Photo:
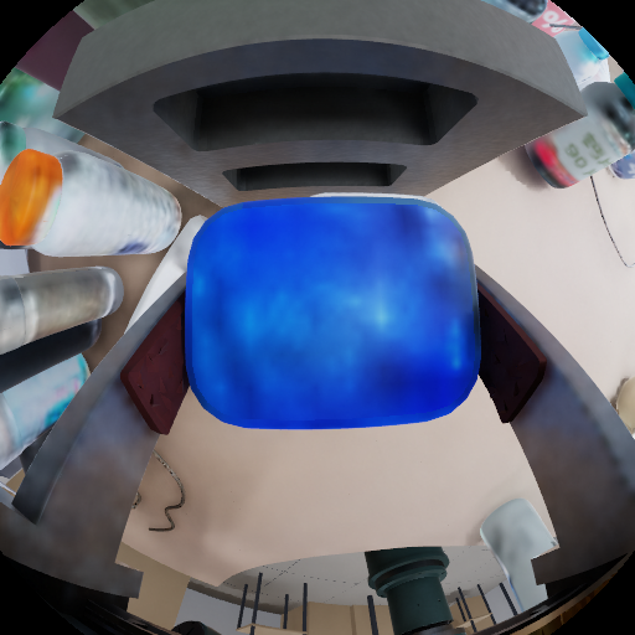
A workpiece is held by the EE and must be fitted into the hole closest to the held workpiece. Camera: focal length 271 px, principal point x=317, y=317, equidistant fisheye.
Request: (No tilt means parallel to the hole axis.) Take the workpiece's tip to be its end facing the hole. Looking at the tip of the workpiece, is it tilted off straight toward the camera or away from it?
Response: Away

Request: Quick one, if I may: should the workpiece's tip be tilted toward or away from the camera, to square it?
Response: Toward

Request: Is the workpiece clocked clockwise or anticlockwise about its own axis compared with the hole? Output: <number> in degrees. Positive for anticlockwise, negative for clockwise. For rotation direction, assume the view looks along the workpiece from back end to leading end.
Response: 2

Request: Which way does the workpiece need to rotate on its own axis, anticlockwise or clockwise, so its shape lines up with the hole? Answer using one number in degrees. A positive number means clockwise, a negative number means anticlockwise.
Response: 2

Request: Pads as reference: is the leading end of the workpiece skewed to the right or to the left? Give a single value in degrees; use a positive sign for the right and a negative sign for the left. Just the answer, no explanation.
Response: 0

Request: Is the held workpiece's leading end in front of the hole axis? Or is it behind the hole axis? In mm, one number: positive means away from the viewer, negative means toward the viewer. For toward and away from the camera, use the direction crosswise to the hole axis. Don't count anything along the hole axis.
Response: 13

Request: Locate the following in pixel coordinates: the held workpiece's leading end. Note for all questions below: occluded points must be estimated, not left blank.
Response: x=329, y=216

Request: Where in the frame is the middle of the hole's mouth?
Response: x=316, y=112

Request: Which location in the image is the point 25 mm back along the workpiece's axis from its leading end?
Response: x=332, y=313

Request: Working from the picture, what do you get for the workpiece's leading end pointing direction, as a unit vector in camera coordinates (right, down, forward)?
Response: [-0.03, -1.00, 0.04]

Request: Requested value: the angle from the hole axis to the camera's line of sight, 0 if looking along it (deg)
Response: 58

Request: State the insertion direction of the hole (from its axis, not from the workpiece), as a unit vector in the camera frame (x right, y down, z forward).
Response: [-0.04, -0.98, -0.20]

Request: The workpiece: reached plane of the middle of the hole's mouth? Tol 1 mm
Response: no

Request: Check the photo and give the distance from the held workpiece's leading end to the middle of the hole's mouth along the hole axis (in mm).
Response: 23

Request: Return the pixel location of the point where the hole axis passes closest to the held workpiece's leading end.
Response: x=320, y=205

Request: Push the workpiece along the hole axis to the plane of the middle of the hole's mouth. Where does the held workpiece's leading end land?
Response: x=325, y=137
